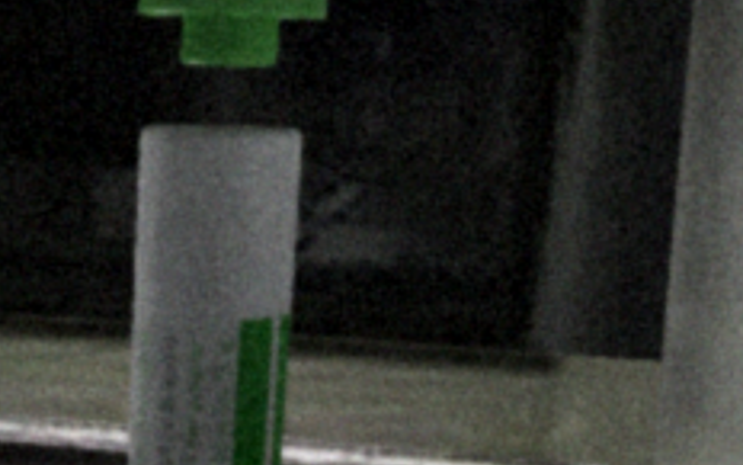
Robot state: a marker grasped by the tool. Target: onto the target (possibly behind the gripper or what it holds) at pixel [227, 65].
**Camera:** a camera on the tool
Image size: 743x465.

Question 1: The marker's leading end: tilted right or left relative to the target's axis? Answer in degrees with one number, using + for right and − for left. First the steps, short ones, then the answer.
Leading end at [221, 127]
30 mm back along its center line: [207, 405]
If it were straight, that would be at [202, 404]
The difference has a component of 4.6 px right
At about 9.0 px/mm, that's 4.6 / 9.0 = 0.5 mm
Its tail end leans asin(0.5 / 30) = 1° that way, so its leading end points left
Answer: -1
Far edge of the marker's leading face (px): [221, 125]
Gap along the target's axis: 6.3 mm
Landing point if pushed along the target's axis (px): [225, 65]
